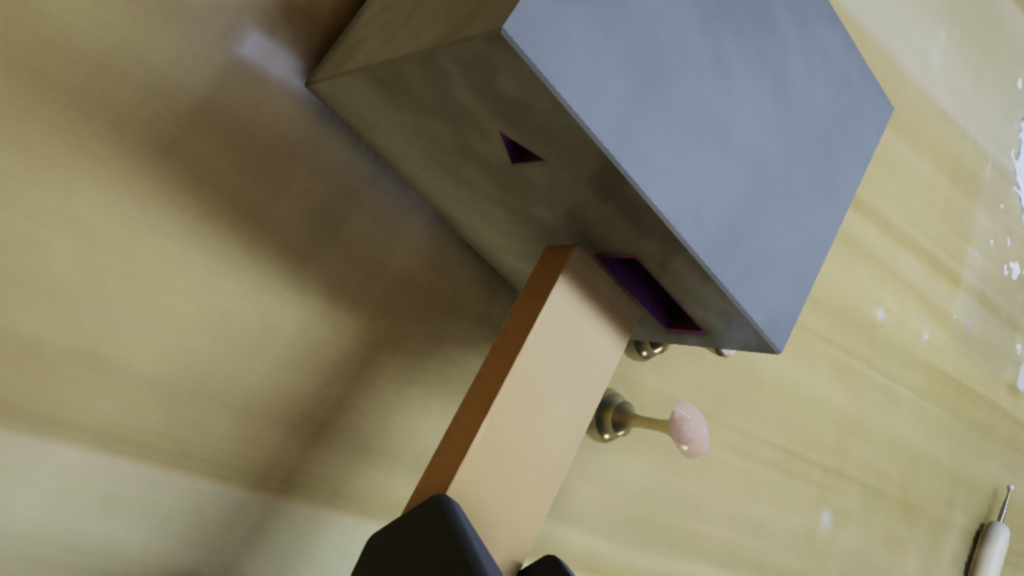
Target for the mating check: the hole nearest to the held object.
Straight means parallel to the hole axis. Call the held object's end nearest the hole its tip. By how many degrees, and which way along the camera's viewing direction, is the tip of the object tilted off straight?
3° away from the camera
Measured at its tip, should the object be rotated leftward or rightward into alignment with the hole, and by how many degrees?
Rightward, 2°
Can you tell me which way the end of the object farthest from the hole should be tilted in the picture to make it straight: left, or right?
Left
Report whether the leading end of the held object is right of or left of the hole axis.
left
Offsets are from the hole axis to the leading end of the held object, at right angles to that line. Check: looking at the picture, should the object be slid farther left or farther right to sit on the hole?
Farther right
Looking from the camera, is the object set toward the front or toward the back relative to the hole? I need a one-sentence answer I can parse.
It is set toward the front.
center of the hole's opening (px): [651, 294]
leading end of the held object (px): [595, 277]
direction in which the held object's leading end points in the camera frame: [0.44, -0.80, 0.40]
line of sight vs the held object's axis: 63°
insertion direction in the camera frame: [0.48, -0.81, 0.35]
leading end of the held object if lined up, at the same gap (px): [644, 307]
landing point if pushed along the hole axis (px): [602, 265]
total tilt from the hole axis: 4°
